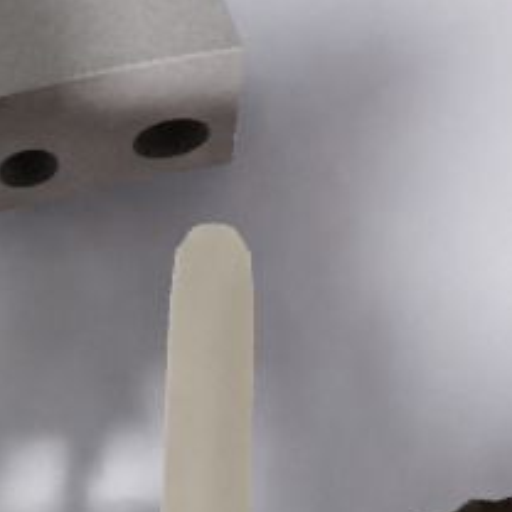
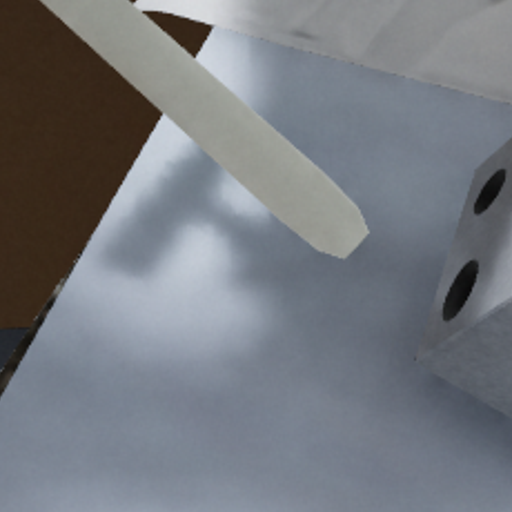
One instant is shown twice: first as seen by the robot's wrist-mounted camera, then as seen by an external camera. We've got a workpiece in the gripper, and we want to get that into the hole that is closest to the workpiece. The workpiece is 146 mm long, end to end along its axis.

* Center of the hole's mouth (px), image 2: (460, 290)
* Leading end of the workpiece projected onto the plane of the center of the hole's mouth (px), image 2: (455, 301)
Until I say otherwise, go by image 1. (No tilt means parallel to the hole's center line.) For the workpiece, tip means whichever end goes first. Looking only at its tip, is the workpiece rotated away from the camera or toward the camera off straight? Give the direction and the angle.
Away from the camera, 3°
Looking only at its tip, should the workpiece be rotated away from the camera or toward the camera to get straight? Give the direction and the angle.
Toward the camera, 3°
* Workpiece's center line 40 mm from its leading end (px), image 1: (207, 479)
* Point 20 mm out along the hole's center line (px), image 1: (201, 237)
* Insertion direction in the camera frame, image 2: [0.86, 0.50, -0.08]
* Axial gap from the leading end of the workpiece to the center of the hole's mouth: 19 mm
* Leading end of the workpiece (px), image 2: (356, 245)
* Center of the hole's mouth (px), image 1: (171, 139)
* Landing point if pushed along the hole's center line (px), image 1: (185, 138)
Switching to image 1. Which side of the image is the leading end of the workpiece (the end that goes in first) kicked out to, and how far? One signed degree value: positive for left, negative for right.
-15°
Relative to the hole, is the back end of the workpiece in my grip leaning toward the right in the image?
No
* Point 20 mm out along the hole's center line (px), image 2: (357, 231)
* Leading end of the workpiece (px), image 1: (213, 232)
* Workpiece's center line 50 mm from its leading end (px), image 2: (147, 58)
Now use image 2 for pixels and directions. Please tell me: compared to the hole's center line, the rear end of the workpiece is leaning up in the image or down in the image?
Up
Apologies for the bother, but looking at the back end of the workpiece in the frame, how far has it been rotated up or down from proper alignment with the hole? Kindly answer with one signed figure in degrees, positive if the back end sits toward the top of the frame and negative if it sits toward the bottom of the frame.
+12°
